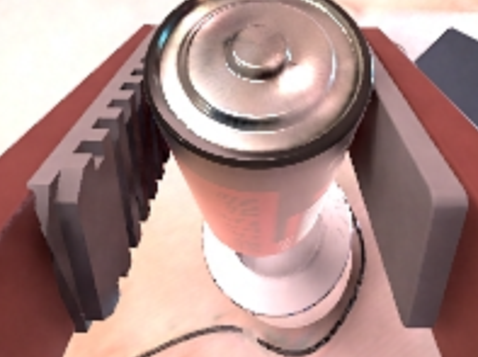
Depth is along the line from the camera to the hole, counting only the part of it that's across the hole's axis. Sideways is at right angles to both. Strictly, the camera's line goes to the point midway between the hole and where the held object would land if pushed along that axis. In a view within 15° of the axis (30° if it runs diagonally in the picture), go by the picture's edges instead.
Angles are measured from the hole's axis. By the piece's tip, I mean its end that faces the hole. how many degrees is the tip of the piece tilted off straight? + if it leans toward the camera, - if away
-7°
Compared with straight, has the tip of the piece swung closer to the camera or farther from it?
farther
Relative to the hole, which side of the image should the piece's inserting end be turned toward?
Right
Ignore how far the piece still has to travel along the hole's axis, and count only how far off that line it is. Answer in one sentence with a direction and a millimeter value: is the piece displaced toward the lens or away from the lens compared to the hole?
It is displaced 6.0 mm toward the lens.
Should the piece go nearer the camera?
No
